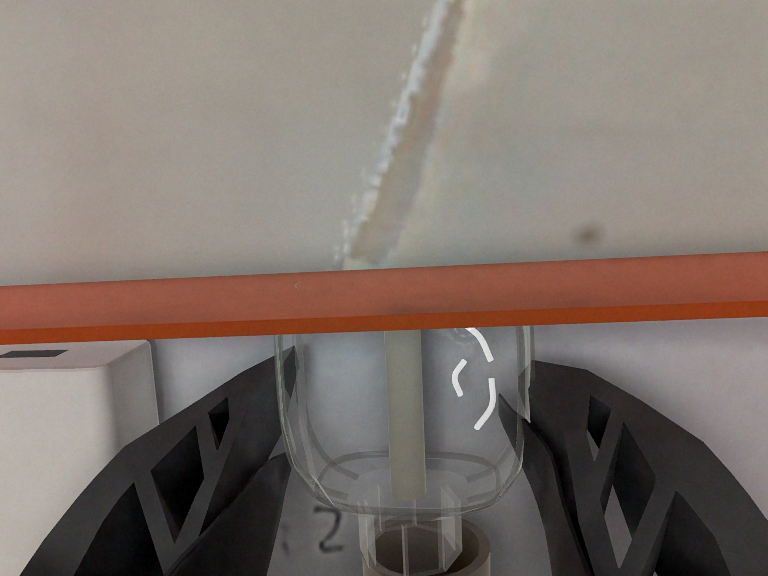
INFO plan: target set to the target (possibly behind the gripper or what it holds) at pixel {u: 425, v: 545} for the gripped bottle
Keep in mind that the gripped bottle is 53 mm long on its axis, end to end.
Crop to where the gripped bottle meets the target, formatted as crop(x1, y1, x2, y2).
crop(200, 226, 550, 576)
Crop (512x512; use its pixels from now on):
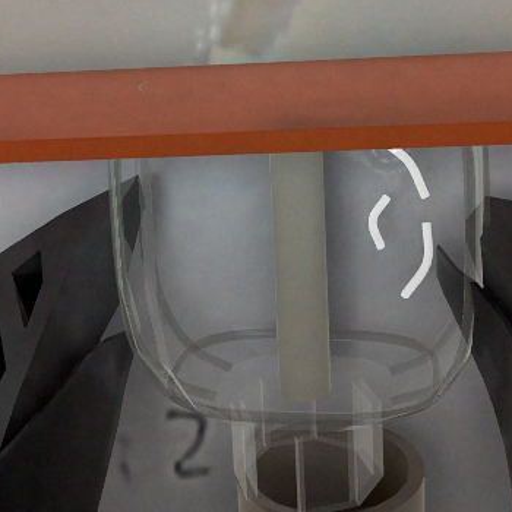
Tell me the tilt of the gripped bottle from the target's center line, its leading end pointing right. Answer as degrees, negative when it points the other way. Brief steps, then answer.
Leading end at [308, 472]
30 mm back along its center line: [299, 256]
If it were straight, that would be at [298, 257]
The difference has a component of 0.7 px right
At about 7.83 px/mm, that's 0.7 / 7.83 = 0.1 mm
Its rear end leans asin(0.1 / 30) = 0° that way
Answer: 0
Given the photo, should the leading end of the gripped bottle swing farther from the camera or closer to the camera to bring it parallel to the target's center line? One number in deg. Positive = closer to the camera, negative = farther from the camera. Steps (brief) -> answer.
If it were straight, the gripped bottle would be seen about 59° from end-on
It's seen about 59° from end-on
Its rear end leans 59 - 59 = 0°
Answer: 0
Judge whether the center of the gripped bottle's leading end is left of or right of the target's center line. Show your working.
Leading end at [308, 472], target at [329, 466]
Gap along the axis ≈ 0.2 mm
Pushed straight in, it lands at [308, 474]
Its miss has a component of 21.7 px left
Scale that way ≈ 7.49 px/mm
Offset = 21.7 / 7.49 = 2.9 mm
Answer: Left
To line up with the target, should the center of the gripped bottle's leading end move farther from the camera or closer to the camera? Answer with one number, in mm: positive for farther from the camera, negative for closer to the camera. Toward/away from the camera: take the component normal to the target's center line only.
1.6
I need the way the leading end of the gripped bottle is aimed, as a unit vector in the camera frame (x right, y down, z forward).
[0.04, 0.99, 0.16]
